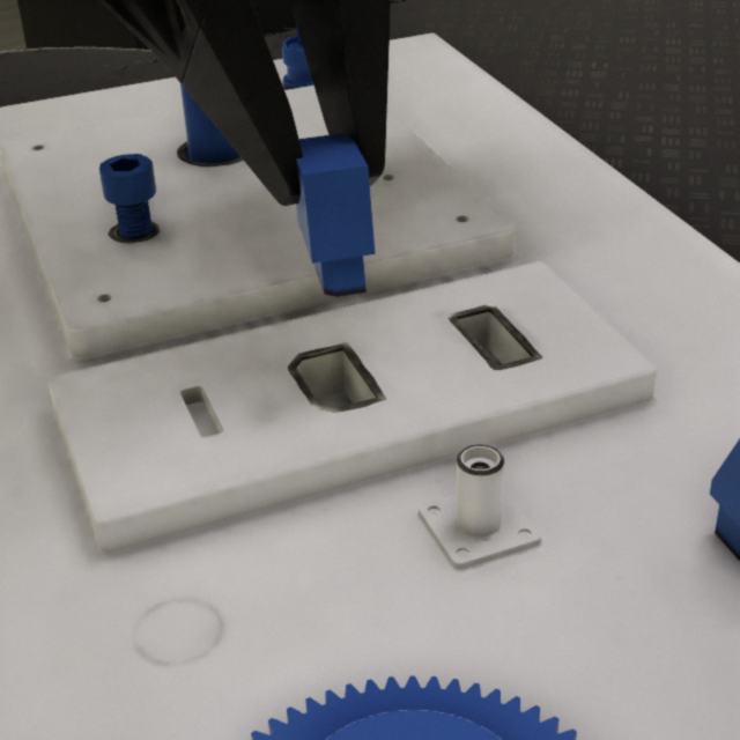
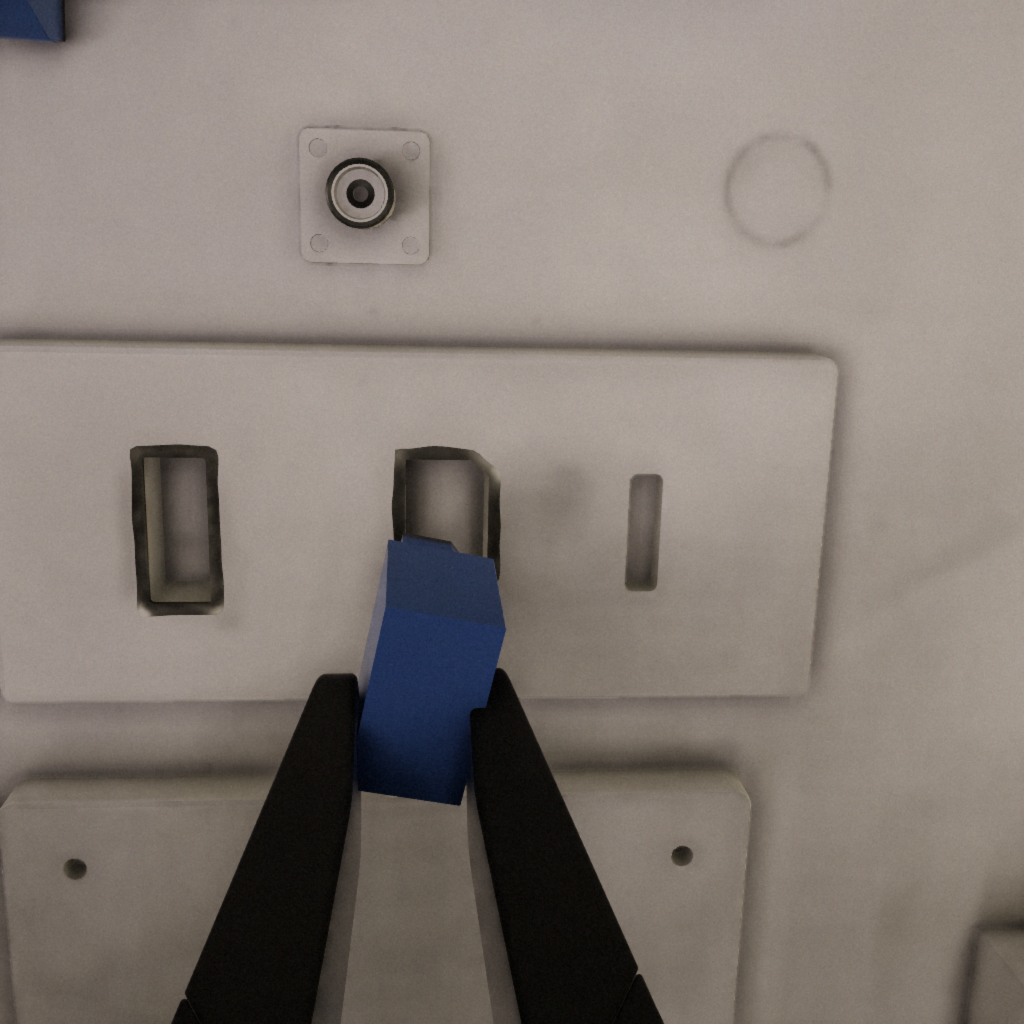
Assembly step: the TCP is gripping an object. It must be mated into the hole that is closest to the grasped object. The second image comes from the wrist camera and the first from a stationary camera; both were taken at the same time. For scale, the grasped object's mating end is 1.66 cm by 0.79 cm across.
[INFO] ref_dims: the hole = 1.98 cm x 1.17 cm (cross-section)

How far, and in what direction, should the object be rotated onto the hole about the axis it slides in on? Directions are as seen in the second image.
11 degrees counterclockwise

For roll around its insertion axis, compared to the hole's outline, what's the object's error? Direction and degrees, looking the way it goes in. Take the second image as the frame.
Clockwise 11°

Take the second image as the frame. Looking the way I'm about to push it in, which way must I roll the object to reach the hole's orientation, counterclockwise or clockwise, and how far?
Counterclockwise, 11°.

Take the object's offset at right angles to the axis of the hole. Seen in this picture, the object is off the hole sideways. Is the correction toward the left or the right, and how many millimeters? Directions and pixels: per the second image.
Toward the right, 3.9 mm

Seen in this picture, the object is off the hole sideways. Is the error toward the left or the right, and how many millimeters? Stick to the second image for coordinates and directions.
Toward the left, 3.9 mm

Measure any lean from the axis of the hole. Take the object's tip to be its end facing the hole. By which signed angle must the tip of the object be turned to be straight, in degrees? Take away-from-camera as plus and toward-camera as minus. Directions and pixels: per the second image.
+7°

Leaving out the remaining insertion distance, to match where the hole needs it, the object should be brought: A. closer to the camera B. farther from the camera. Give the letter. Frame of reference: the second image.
A

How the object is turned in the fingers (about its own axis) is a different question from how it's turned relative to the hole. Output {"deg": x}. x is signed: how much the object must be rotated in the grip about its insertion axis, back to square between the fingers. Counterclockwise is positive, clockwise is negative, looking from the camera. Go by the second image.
{"deg": 12}

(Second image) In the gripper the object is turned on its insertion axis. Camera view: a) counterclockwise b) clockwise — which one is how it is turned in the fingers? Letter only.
b
